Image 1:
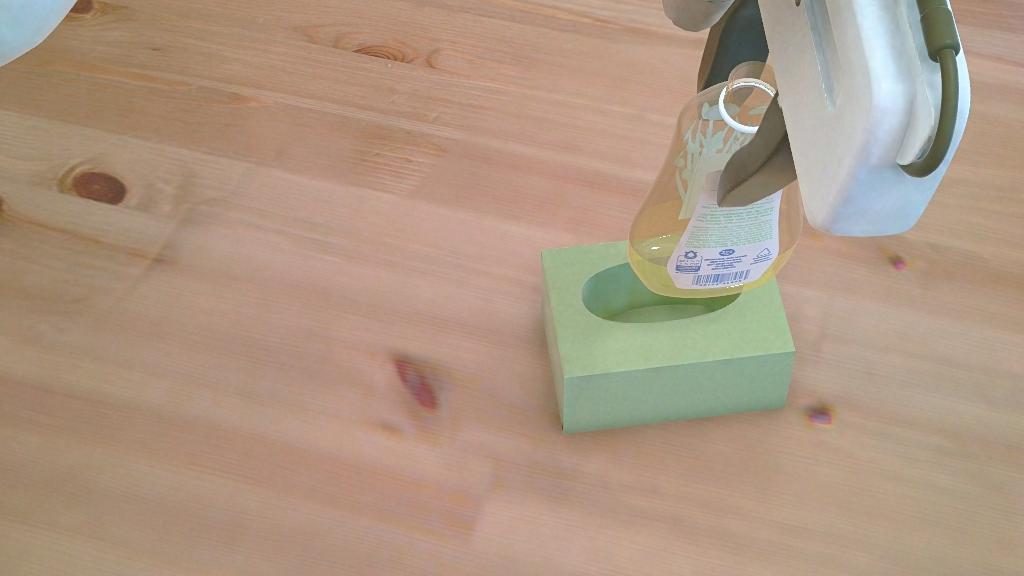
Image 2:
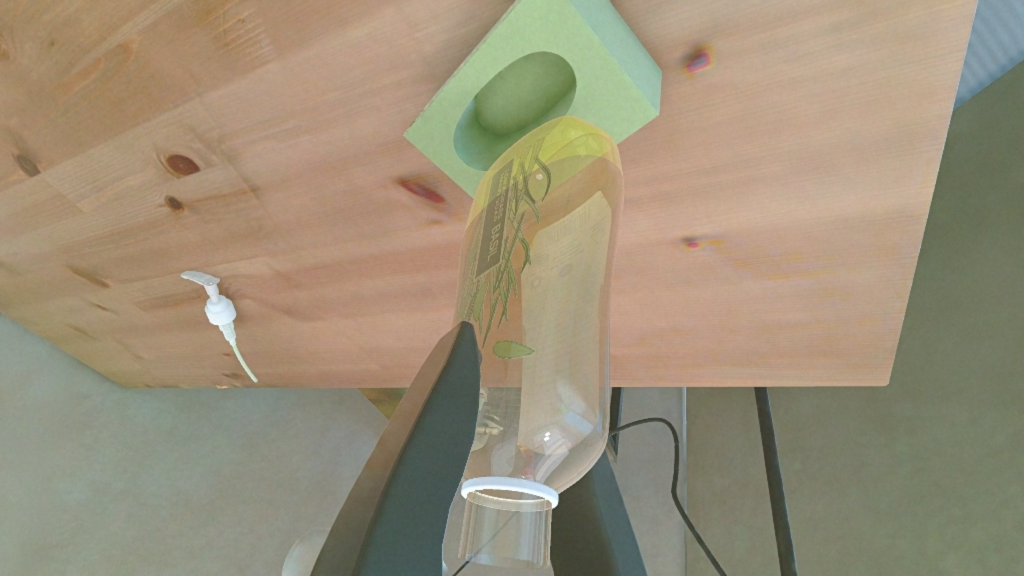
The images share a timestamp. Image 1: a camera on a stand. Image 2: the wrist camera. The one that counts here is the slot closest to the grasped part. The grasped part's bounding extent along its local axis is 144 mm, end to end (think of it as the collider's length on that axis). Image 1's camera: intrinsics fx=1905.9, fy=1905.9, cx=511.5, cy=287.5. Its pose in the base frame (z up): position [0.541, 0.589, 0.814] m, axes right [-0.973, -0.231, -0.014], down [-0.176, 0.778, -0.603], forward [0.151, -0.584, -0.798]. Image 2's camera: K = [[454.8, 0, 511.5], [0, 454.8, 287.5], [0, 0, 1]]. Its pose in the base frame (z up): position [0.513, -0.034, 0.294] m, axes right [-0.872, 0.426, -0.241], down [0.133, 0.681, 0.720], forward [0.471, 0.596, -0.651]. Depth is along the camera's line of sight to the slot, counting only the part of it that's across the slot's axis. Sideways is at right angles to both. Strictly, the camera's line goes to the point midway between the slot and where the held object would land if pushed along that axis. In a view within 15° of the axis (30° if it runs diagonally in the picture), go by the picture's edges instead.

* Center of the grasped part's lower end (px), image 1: x=706, y=263
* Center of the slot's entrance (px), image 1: x=662, y=288
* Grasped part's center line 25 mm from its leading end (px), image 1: x=713, y=235
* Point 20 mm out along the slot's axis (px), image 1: x=664, y=263
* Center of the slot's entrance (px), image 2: x=509, y=118
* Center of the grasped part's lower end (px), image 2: x=539, y=173
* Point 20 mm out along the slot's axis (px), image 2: x=499, y=138
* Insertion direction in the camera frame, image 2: [0.24, -0.72, 0.65]
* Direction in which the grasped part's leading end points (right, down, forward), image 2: [0.10, -0.79, 0.60]
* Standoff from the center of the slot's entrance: 40.4 mm
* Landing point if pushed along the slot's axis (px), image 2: x=556, y=126
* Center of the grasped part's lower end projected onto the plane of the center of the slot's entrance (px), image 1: x=700, y=315
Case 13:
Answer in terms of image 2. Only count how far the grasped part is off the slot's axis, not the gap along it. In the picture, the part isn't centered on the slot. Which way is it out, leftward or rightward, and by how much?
Rightward, 22.6 mm
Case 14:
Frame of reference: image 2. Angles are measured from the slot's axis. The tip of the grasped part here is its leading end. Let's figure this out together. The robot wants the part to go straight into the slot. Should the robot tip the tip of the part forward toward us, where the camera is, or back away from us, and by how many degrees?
Back away from us, 2 degrees.
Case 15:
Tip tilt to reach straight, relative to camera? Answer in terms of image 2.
2° away from the camera.
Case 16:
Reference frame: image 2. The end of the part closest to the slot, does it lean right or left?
It leans left.
